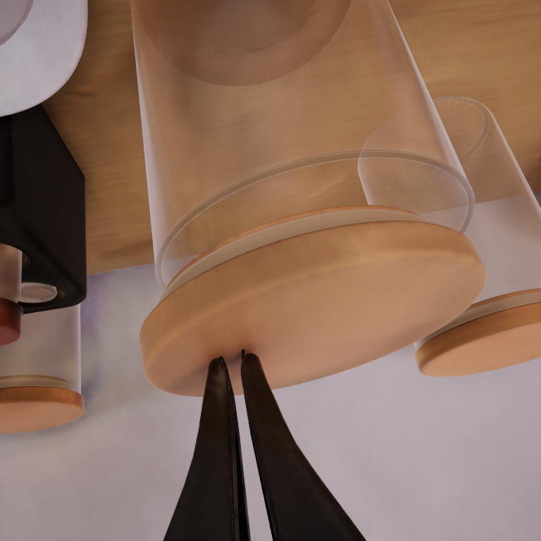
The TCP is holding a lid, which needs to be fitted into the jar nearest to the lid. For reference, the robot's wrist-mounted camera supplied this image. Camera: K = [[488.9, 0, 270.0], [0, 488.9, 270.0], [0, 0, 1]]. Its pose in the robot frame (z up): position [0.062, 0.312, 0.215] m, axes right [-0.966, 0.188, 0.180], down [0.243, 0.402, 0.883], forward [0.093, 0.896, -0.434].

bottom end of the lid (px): [300, 285]
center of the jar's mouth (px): [315, 258]
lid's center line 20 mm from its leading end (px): [317, 342]
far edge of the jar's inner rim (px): [325, 309]
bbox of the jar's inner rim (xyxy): [162, 158, 468, 318]
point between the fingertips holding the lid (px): [234, 366]
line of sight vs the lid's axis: 67 degrees
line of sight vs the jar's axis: 64 degrees
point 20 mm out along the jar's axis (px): [330, 316]
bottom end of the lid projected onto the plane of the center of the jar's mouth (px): [297, 269]
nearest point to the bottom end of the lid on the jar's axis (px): [319, 274]

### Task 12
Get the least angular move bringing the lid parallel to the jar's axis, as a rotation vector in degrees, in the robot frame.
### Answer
[0, 3, 0]

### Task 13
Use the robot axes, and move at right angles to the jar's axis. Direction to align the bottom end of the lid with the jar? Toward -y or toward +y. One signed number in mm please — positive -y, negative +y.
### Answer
5

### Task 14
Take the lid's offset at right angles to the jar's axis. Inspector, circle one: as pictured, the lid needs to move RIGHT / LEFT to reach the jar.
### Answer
Right

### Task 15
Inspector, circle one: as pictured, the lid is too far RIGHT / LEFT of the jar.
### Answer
Left

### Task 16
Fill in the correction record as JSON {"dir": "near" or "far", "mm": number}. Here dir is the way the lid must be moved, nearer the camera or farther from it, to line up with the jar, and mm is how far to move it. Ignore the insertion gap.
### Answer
{"dir": "near", "mm": 5}

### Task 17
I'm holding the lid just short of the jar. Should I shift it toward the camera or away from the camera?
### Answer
I should shift it toward the camera.

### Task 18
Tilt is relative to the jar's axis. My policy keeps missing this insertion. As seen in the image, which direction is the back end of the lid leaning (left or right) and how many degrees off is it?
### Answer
Right, 3 degrees

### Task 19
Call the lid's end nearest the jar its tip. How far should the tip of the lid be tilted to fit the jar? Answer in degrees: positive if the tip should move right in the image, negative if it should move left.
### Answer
+3°

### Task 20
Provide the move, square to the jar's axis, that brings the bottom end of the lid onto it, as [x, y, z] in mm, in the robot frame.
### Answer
[-6.7, -4.8, 0.0]
